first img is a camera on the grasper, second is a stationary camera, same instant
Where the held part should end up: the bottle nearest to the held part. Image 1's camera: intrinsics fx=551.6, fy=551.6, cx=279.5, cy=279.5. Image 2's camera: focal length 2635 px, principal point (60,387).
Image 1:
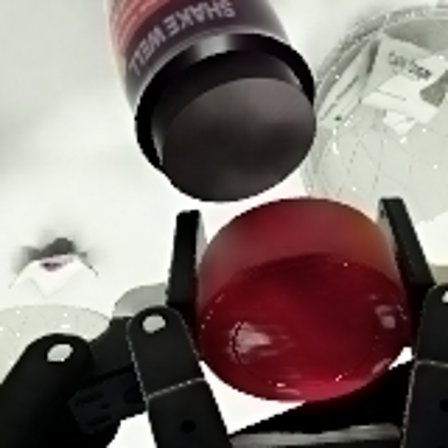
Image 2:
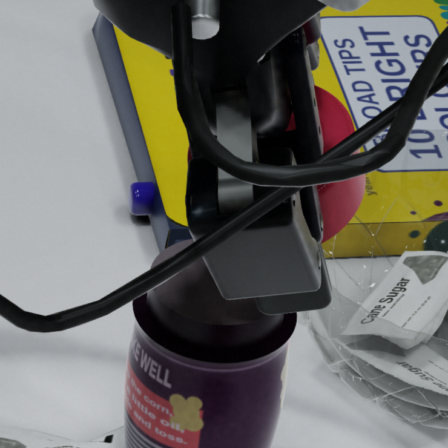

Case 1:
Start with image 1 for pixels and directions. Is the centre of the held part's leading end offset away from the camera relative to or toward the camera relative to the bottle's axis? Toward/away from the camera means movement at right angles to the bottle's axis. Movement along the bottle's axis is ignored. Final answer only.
Away
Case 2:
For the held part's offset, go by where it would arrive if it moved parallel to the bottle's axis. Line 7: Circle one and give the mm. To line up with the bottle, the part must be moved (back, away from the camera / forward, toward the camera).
Forward, toward the camera, 15.5 mm
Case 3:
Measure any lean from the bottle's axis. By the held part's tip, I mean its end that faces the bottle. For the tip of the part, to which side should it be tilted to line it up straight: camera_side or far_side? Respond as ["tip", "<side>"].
["tip", "camera_side"]
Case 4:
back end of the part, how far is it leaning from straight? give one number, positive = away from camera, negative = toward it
-19.9°
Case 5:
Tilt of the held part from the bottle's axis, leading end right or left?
Right
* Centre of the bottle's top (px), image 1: (241,147)
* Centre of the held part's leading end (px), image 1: (296,277)
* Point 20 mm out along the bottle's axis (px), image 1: (266,203)
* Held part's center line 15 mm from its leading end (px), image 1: (302,319)
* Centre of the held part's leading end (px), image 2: (282,189)
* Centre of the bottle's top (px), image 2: (218,280)
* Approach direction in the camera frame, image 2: [-0.07, 0.75, 0.66]
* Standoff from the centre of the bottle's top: 33.6 mm
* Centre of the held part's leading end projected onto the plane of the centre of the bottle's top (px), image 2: (268,277)
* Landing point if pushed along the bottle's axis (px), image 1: (255,183)
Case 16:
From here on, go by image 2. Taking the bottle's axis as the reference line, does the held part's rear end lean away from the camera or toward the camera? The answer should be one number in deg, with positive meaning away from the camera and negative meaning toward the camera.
-17.1
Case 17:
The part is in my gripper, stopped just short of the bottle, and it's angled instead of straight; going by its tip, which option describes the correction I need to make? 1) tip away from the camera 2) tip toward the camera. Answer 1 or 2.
2
